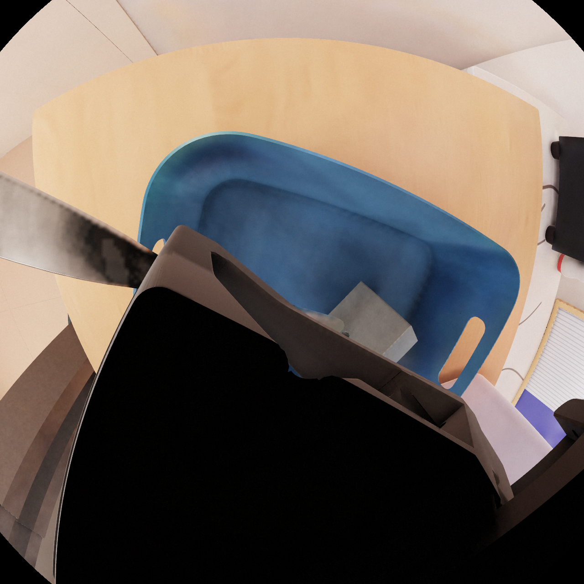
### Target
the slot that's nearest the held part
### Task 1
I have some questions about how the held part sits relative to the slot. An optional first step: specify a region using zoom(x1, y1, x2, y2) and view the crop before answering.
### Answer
zoom(280, 270, 380, 370)
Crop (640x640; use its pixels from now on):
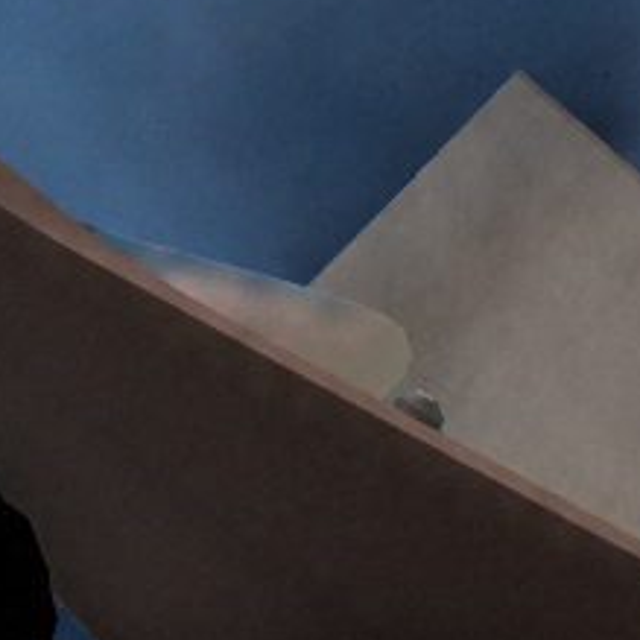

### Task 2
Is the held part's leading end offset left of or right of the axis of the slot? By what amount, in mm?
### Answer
right, 4.4 mm

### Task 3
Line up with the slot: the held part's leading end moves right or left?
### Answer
left

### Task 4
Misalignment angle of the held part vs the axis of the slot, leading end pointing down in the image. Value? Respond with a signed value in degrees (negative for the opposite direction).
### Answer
-9.2

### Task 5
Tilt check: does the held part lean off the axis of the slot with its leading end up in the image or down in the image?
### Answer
up

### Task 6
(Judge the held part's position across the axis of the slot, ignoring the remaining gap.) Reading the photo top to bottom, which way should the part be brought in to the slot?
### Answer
Toward the bottom

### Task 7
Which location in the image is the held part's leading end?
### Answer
(375, 389)

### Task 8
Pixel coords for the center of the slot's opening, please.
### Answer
(376, 457)

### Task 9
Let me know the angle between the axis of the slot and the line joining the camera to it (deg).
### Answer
26.0°

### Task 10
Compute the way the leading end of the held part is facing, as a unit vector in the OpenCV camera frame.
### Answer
[0.53, 0.24, 0.82]

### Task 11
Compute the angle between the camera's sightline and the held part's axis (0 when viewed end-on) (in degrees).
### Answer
22.6°

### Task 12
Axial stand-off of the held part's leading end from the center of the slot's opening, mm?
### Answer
10.6 mm

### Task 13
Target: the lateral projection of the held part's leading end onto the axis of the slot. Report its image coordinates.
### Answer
(334, 432)

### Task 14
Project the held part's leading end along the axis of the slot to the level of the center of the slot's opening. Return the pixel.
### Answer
(414, 416)
